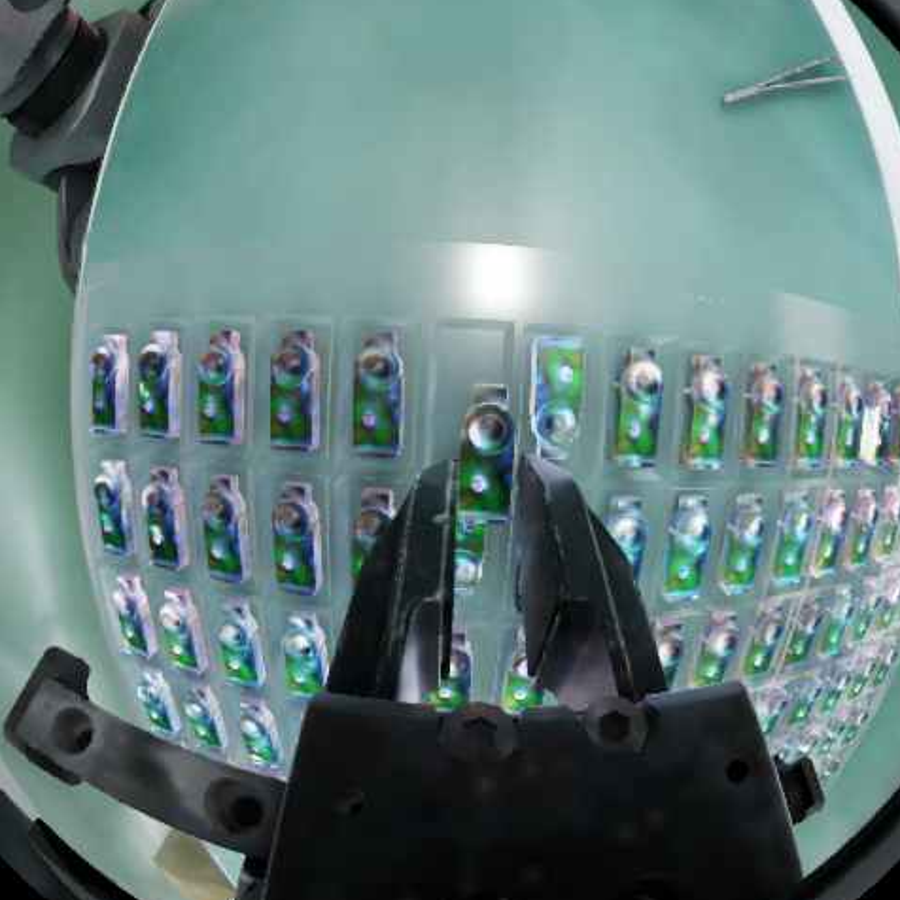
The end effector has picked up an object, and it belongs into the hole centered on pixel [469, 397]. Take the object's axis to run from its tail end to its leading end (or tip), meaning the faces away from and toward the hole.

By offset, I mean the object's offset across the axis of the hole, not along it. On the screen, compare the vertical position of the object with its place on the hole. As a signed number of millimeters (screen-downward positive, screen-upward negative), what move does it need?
-13 mm
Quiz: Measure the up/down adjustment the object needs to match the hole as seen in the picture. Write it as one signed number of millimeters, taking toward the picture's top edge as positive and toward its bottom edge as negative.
+13 mm
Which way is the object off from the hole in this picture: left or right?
right
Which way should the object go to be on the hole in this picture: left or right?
left
